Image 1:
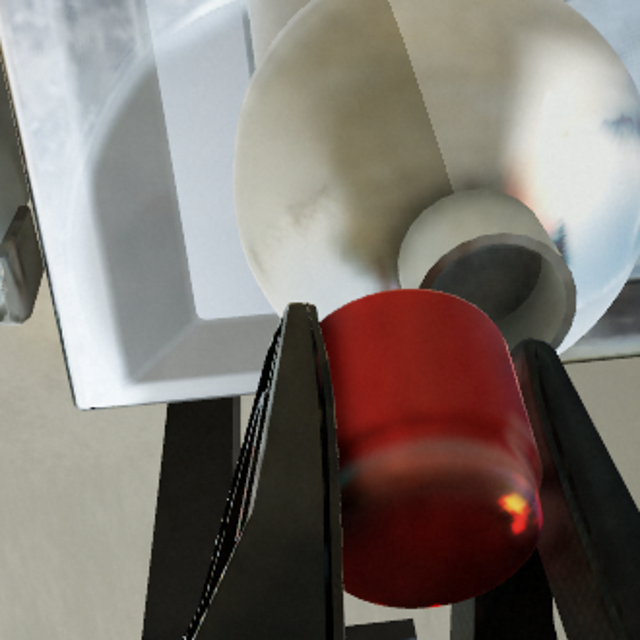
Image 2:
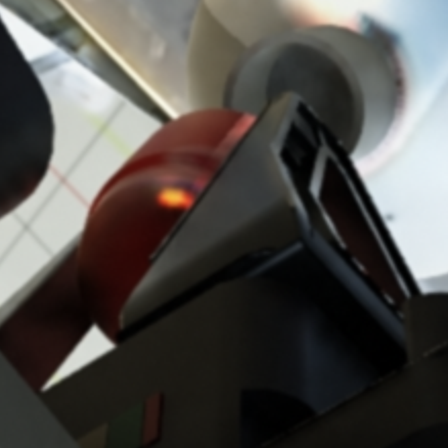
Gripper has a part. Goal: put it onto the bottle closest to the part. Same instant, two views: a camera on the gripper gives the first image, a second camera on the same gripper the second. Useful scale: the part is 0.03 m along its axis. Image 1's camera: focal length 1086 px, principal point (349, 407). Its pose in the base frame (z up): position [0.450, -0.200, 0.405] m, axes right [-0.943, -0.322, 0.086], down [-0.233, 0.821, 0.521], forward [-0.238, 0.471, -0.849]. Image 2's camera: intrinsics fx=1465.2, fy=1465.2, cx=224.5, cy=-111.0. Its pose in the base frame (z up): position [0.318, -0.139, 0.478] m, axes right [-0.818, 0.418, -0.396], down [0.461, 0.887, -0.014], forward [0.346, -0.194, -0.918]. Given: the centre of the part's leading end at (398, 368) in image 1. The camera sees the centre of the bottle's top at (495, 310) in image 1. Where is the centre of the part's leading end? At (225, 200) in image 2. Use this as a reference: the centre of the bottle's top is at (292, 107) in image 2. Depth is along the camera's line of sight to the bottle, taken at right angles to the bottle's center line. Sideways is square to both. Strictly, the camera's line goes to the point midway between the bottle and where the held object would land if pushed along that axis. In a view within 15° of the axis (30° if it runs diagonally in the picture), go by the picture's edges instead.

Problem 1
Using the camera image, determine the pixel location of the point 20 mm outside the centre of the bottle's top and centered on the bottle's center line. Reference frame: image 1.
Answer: (528, 385)
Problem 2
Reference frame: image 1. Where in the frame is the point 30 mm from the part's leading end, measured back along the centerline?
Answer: (431, 551)
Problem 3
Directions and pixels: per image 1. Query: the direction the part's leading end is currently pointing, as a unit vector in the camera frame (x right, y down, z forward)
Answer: [-0.09, -0.69, 0.72]
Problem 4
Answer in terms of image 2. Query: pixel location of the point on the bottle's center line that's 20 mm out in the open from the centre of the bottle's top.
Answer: (239, 126)
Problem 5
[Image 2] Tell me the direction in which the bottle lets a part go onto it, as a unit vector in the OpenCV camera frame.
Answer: [0.40, 0.01, 0.92]
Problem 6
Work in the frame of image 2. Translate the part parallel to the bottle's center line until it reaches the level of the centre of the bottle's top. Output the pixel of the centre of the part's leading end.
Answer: (247, 190)
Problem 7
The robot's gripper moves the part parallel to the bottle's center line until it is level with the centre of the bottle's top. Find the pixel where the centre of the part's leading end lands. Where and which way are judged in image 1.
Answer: (391, 338)
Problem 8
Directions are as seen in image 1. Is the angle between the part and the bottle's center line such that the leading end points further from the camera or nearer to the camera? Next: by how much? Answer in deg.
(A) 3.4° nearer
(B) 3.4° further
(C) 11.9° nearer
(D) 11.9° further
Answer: C
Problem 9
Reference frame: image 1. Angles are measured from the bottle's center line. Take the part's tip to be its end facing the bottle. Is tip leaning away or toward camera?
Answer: toward
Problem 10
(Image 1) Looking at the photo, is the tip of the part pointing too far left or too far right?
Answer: It's pointing too far right.
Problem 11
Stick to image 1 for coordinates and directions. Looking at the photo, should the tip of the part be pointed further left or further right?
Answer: It should be pointed further left.
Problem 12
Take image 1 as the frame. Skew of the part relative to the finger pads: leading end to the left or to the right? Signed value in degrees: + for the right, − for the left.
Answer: +0.1
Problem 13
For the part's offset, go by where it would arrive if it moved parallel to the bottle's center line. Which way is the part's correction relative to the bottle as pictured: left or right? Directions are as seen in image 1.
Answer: Right
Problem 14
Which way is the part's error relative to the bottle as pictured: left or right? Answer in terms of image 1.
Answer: Left
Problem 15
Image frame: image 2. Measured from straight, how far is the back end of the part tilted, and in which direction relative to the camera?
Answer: 5.1°, toward the camera
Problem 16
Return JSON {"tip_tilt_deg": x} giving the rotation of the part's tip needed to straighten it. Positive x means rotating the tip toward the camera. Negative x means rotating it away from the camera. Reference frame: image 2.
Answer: {"tip_tilt_deg": 5.1}
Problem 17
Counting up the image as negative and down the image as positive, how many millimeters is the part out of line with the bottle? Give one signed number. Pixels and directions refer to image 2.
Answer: +9 mm
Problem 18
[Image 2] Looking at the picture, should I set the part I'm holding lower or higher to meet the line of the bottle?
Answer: higher
